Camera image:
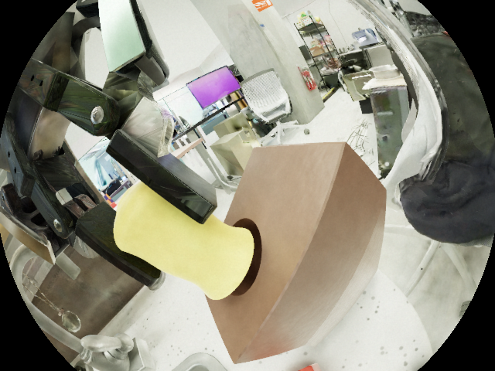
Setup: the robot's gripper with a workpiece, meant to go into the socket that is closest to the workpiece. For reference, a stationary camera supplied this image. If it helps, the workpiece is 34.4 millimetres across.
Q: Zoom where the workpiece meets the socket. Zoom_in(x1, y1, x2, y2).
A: zoom_in(70, 130, 310, 370)
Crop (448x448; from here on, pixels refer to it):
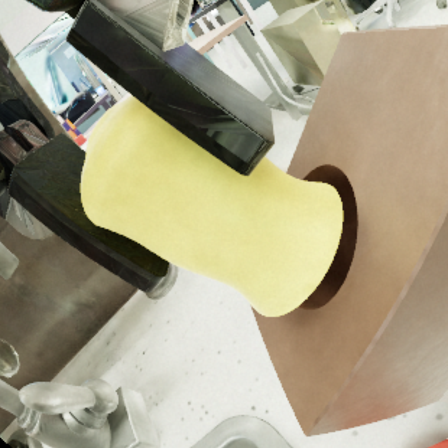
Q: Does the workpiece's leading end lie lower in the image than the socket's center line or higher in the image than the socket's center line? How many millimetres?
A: Lower, 4 mm
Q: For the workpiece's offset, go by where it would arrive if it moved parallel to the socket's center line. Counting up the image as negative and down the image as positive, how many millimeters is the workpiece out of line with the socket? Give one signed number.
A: +4 mm
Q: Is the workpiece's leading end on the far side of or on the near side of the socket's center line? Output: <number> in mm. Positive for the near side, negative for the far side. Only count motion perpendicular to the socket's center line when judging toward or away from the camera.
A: 3
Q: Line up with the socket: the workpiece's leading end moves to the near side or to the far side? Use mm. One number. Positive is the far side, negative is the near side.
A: 3
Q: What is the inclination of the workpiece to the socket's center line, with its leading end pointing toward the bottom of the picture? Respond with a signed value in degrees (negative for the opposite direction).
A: 16
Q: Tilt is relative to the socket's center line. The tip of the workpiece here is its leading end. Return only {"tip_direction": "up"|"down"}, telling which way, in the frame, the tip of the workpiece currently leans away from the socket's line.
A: {"tip_direction": "down"}
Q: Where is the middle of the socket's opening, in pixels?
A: (311, 236)
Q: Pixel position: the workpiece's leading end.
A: (291, 247)
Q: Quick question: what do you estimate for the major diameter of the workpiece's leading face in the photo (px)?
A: 146 px
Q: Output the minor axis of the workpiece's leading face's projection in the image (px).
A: 75 px
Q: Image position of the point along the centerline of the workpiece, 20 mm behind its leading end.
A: (216, 206)
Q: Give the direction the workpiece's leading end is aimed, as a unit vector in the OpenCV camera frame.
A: [0.73, 0.59, 0.35]
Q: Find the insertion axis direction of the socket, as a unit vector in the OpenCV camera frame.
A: [0.83, 0.34, 0.44]
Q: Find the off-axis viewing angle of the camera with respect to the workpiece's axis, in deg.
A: 61°
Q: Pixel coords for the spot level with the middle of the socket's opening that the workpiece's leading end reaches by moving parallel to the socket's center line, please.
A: (315, 251)
